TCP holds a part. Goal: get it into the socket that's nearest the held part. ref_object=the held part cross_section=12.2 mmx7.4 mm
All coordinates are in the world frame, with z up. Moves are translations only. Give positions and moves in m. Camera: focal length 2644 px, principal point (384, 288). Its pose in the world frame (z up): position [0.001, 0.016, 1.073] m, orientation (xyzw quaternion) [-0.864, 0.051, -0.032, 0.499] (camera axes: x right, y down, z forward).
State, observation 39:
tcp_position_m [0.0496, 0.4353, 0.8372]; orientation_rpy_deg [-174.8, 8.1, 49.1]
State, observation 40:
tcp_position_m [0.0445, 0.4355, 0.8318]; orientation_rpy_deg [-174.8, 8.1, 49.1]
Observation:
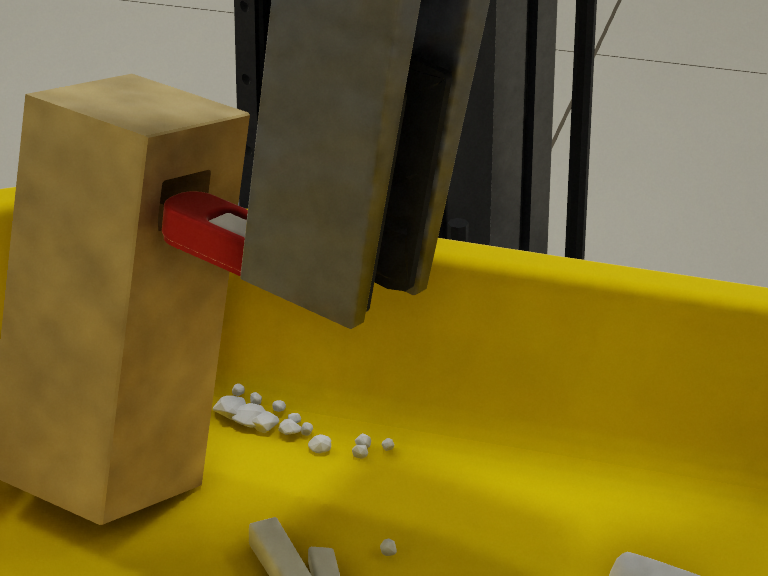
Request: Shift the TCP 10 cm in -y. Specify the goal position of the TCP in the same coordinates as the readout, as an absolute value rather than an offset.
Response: [0.0445, 0.3355, 0.8318]
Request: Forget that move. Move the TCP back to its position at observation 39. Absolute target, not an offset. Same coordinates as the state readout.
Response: [0.0496, 0.4353, 0.8372]
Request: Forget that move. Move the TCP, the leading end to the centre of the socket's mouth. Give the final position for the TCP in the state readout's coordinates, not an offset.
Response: [0.0471, 0.4418, 0.8308]
